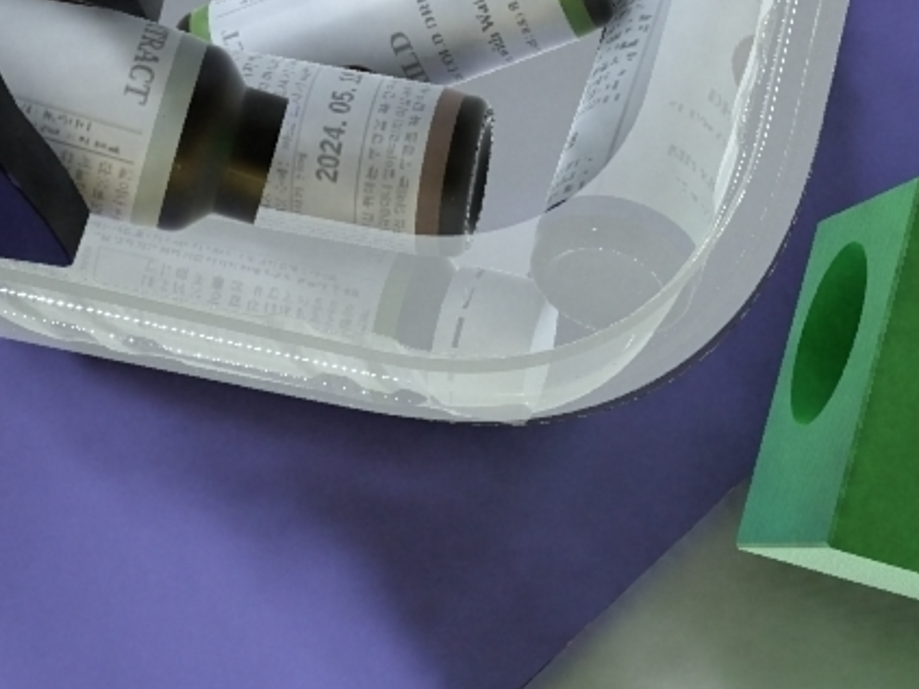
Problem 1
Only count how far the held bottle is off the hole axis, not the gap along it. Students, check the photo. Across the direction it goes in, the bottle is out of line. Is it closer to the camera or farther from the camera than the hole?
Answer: Closer
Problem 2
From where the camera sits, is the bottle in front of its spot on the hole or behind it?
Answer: in front
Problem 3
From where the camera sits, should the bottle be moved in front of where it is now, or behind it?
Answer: behind
